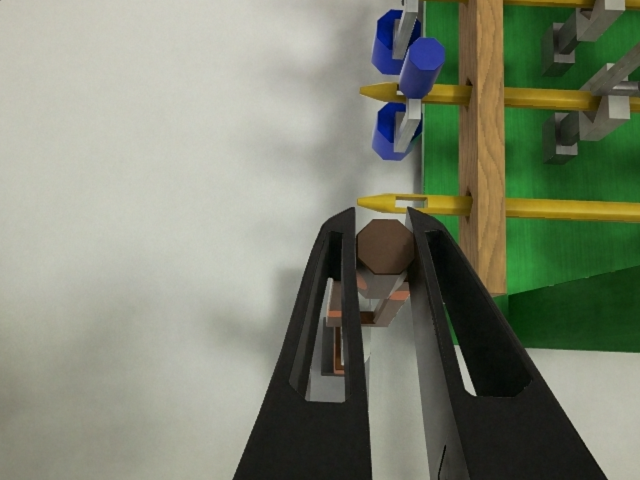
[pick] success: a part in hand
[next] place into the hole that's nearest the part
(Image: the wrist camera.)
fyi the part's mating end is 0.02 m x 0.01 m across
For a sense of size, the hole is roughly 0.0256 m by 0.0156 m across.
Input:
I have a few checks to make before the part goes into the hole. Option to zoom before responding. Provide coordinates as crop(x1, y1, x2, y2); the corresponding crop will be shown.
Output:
crop(270, 300, 380, 410)
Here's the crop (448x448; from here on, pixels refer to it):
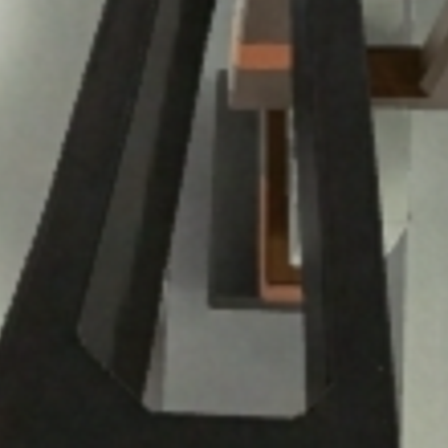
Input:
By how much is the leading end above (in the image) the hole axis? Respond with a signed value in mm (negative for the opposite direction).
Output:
-1
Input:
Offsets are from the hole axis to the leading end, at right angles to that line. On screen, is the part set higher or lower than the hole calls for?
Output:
lower
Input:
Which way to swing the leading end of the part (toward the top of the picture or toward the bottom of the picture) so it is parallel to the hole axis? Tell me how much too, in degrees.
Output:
Up, 10°
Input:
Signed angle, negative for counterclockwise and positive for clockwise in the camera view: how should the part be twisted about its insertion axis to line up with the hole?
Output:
2°
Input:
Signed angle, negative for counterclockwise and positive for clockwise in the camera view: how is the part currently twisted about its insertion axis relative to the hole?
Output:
-2°
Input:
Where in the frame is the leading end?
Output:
(308, 204)
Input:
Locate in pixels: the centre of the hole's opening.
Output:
(283, 190)
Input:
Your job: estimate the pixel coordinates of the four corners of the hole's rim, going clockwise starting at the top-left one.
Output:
(216, 68), (359, 74), (352, 315), (206, 308)
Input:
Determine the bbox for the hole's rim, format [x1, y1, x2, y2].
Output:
[206, 68, 359, 315]
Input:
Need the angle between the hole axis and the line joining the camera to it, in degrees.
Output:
3°
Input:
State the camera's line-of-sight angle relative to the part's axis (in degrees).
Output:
10°
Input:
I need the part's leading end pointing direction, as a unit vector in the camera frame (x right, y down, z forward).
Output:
[-0.02, 0.34, 0.94]
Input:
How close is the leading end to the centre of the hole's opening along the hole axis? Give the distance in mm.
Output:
Can't tell exactly when looking along the axis: about 0 to 18 mm. A look from the side would settle it.
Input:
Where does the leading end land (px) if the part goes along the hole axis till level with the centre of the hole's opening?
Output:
(301, 201)
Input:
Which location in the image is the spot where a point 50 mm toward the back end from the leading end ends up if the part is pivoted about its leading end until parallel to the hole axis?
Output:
(341, 215)
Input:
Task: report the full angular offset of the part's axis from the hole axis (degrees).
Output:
10°
